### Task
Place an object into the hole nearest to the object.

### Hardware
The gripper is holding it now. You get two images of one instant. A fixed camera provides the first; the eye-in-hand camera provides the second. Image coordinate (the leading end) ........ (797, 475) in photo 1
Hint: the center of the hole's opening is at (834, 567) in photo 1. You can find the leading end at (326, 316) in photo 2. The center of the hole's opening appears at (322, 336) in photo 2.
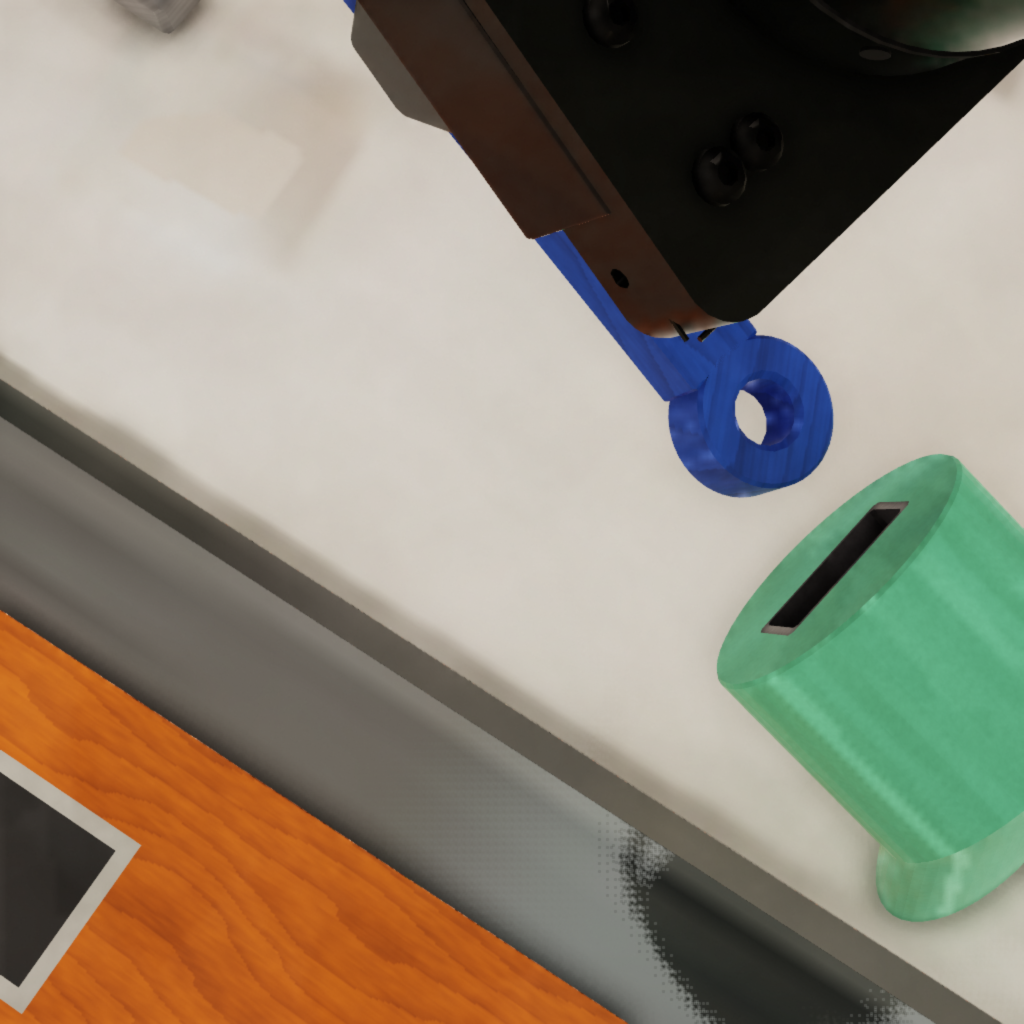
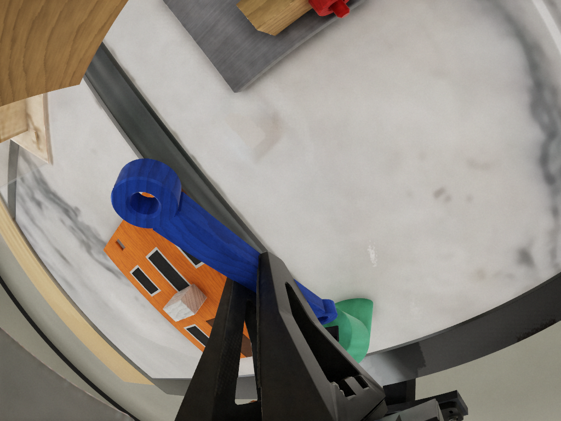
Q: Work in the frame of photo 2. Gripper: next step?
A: Swing the object's back end 2 deg toward the bottom of the picture and 5 deg to the far side, pivoting on its leading end. Turn it 12 deg clockwise, as seen from its back end. Move the object 13.5 mm toward the bottom of the picture and 2.5 mm to the far side. Then slide it straight in.
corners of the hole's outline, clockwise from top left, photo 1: (871, 509), (902, 508), (794, 628), (767, 625)
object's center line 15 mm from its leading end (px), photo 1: (733, 395)
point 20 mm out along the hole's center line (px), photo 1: (736, 466)
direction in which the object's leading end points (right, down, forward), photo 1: [0.63, 0.76, 0.16]
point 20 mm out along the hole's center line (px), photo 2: (307, 331)
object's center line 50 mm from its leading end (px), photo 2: (290, 295)
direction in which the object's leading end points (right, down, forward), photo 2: [0.51, 0.54, 0.67]
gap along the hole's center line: 9.9 mm
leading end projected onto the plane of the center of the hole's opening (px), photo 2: (332, 319)
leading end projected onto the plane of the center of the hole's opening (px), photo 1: (844, 523)
